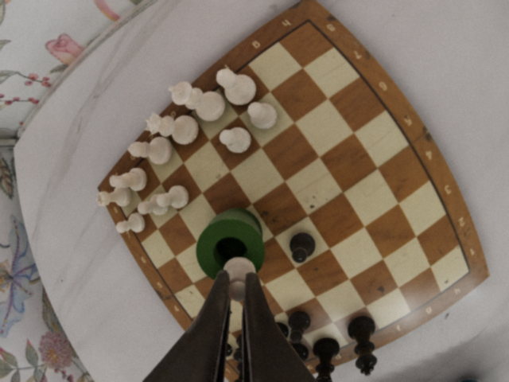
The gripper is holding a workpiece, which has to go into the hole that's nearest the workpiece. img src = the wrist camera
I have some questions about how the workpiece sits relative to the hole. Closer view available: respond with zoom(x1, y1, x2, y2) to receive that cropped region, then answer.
zoom(170, 220, 290, 340)
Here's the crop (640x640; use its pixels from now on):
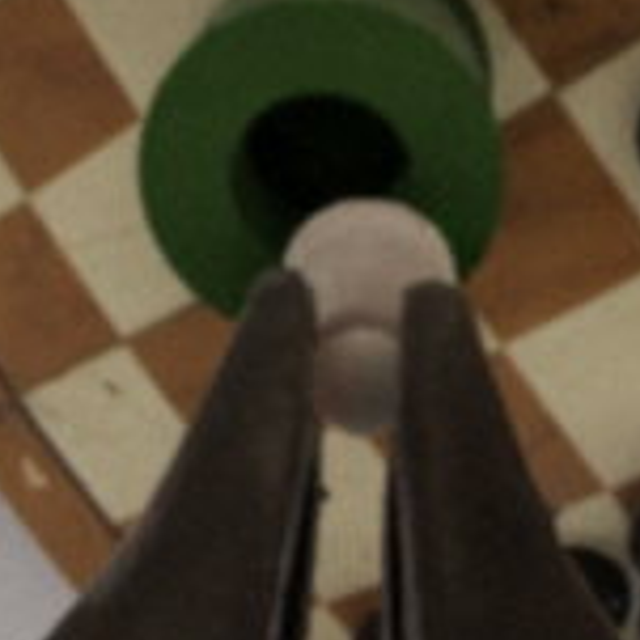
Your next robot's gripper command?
Tilt the workpiece's back end 4° closer to the camera, pivoting on its leading end. Shift the workpiece 5.1 mm left and 8.5 mm closer to the camera. Then guide it straight in.
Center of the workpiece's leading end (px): (368, 275)
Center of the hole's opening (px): (320, 180)
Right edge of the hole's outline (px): (411, 188)
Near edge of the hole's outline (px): (327, 92)
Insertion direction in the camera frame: [-0.05, -0.05, 1.00]
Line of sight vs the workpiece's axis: 26°
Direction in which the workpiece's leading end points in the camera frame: [-0.04, -0.12, 0.99]
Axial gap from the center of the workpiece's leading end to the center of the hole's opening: 1.0 mm
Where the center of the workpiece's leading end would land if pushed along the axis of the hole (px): (368, 271)
